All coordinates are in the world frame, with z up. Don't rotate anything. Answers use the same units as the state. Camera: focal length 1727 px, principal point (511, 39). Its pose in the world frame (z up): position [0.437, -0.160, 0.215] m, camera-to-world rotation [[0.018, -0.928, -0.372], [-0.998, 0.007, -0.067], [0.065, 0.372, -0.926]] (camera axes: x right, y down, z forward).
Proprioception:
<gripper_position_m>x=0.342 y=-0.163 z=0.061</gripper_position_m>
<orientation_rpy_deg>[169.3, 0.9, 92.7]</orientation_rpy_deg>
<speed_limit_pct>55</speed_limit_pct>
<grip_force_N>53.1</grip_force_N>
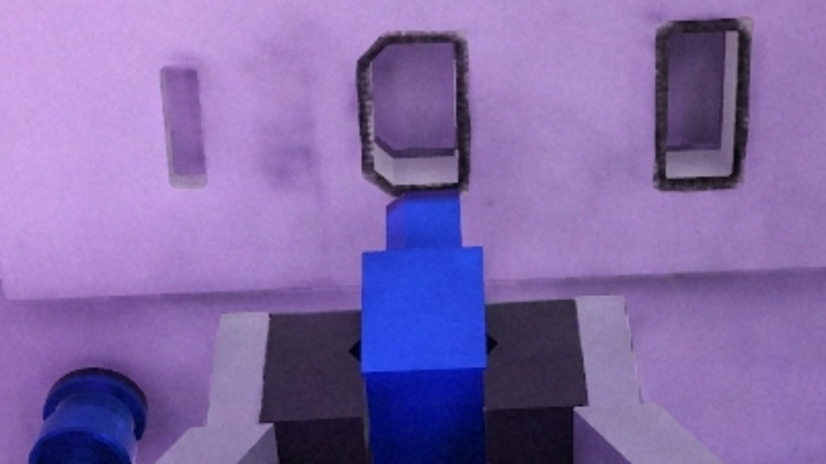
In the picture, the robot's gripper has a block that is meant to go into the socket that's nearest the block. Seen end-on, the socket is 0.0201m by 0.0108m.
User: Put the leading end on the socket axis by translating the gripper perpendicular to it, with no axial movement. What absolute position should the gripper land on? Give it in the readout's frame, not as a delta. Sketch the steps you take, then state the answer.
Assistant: Now at x=0.342 y=-0.163 z=0.061
Move by x=0.000 y=0.001 z=0.000
x: 0.342 + 0.000 = 0.342
y: -0.163 + 0.001 = -0.162
z: 0.061 + 0.000 = 0.061
So: x=0.342 y=-0.162 z=0.061
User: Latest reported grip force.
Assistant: 53.1 N
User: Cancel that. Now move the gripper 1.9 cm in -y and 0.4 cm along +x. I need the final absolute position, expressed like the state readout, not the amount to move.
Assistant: x=0.346 y=-0.182 z=0.061
